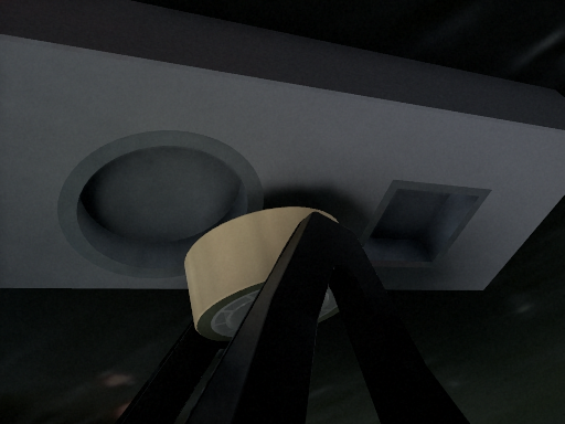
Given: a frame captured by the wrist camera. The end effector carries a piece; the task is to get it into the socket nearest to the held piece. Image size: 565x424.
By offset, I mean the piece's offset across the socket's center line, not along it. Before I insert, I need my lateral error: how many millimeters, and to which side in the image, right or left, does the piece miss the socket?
23 mm, right
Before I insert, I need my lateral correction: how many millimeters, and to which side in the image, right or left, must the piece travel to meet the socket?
23 mm, left
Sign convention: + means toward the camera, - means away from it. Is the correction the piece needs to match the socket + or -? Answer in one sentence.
The correction is +.
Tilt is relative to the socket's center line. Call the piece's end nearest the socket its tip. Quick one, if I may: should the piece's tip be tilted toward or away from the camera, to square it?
Away
